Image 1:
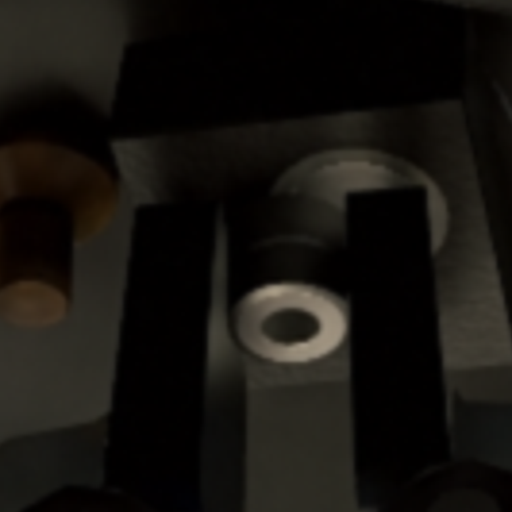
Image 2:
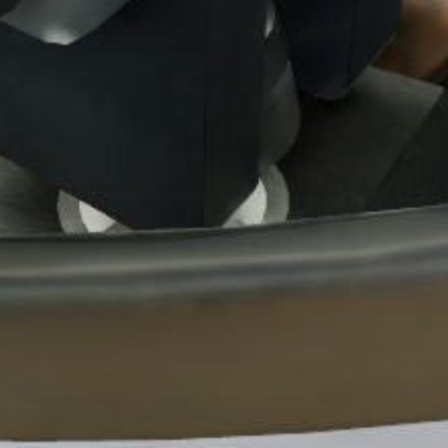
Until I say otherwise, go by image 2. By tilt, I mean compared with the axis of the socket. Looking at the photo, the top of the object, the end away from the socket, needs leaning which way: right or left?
right

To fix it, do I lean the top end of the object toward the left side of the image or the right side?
Right side

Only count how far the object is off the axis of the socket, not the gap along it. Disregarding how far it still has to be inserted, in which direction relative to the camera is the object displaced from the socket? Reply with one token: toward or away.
away

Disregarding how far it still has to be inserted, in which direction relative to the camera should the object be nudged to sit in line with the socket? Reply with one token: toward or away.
toward

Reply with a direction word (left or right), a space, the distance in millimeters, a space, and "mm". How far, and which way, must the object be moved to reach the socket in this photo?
left 4 mm

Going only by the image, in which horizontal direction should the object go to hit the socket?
Leftward
